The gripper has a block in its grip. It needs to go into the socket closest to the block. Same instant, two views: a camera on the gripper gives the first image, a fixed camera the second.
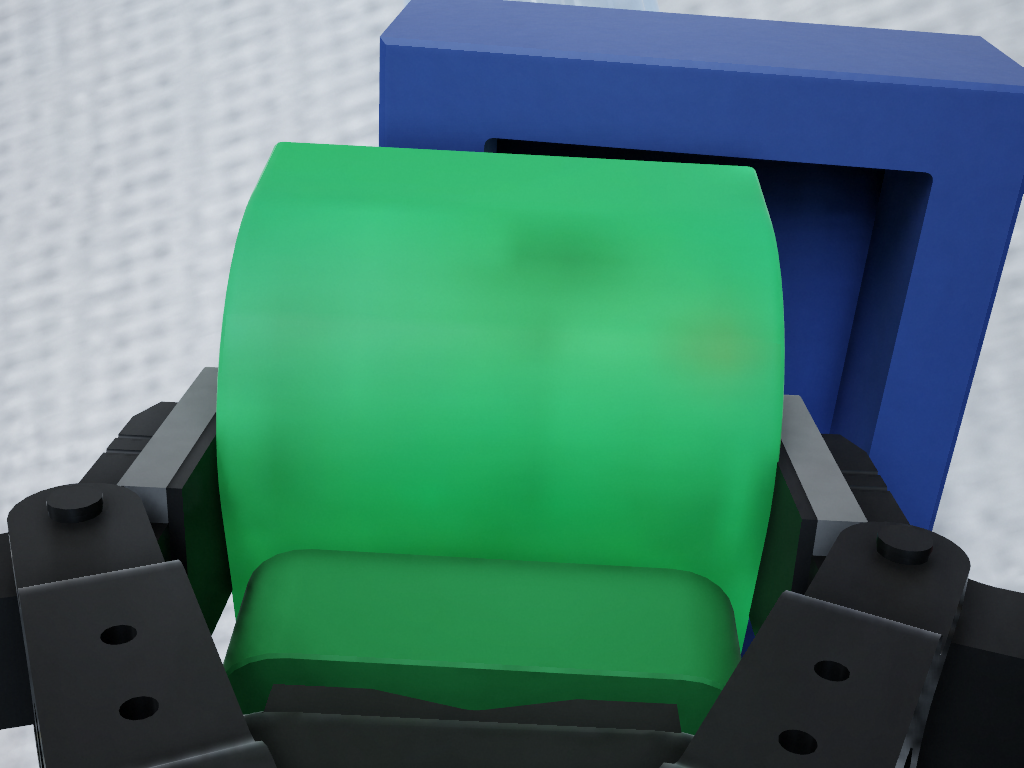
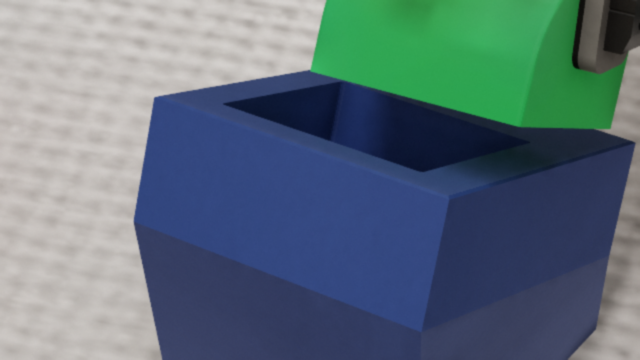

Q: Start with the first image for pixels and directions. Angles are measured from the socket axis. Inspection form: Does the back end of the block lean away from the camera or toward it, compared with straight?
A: The back end leans 8° away from the camera.

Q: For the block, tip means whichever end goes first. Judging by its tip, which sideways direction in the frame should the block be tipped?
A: Right

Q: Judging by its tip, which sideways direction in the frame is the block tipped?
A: Left

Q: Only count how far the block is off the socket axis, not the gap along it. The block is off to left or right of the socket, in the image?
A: Left

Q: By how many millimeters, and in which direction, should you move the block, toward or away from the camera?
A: 7 mm away from the camera

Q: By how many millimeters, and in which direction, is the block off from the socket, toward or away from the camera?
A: 7 mm toward the camera
